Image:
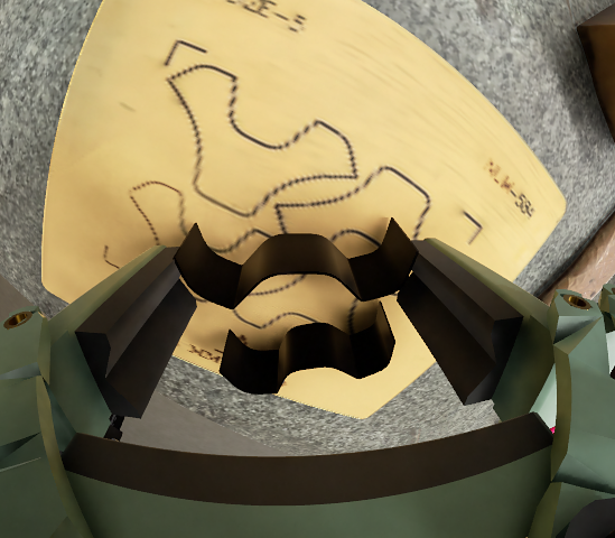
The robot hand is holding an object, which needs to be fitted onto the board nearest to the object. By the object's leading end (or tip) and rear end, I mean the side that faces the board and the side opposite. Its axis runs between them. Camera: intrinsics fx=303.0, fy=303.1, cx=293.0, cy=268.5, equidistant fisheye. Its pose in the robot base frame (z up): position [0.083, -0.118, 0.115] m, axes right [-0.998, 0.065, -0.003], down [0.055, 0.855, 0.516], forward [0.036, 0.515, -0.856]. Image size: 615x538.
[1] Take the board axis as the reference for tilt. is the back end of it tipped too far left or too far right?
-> right

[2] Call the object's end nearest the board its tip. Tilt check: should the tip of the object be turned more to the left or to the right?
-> right

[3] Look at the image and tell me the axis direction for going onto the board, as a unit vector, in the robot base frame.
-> [0.00, 0.00, -1.00]

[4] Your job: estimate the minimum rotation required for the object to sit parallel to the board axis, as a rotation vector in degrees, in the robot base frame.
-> [1, 2, 0]

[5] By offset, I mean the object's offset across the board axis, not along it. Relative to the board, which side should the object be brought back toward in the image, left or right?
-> Left

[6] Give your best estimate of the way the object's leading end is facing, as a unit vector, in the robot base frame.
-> [0.03, -0.02, -1.00]

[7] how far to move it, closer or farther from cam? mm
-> farther, 1 mm

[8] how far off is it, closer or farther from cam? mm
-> closer, 1 mm
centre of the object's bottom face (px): (294, 242)
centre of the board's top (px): (287, 241)
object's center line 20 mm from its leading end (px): (296, 274)
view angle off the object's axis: 27°
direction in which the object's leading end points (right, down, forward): [-0.02, -0.53, 0.85]
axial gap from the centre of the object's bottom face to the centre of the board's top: 3 mm
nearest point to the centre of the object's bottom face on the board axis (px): (287, 244)
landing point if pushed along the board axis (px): (294, 238)
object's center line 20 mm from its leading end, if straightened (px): (295, 273)
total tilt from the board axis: 2°
